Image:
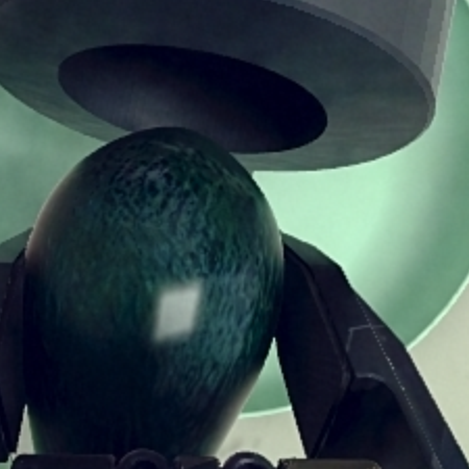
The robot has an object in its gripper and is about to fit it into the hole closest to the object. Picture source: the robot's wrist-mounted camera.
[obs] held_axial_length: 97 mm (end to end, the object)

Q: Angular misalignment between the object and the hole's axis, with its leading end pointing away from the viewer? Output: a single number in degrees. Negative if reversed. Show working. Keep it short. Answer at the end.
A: If it were straight, the object would be seen about 73° from end-on
It's seen about 73° from end-on
Its rear end leans 73 - 73 = 0°
Answer: 0
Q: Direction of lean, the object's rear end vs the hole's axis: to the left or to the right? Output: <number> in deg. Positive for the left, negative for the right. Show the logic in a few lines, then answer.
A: Leading end at (182, 130)
50 mm back along its center line: (137, 343)
If it were straight, that would be at (137, 343)
The difference has a component of 0.8 px to the right
At about 4.43 px/mm, that's 0.8 / 4.43 = 0.2 mm
Its rear end leans asin(0.2 / 50) = 0° that way
Answer: 0
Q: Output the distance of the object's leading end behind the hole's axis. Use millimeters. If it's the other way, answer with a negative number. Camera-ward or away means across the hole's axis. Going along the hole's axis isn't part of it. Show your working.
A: Leading end at (182, 130), hole at (187, 110)
Gap along the axis ≈ 2.9 mm
Pushed straight in, it lands at (184, 118)
Its miss has a component of 8.1 px away from the viewer
Scale that way ≈ 1.52 px/mm
Offset = 8.1 / 1.52 = 5.3 mm
Answer: +5.3
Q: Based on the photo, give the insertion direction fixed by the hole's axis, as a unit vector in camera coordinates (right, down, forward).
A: [0.21, -0.98, 0.05]
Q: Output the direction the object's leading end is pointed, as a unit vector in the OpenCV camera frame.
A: [0.21, -0.98, 0.05]
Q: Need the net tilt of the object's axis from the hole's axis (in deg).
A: 0 deg
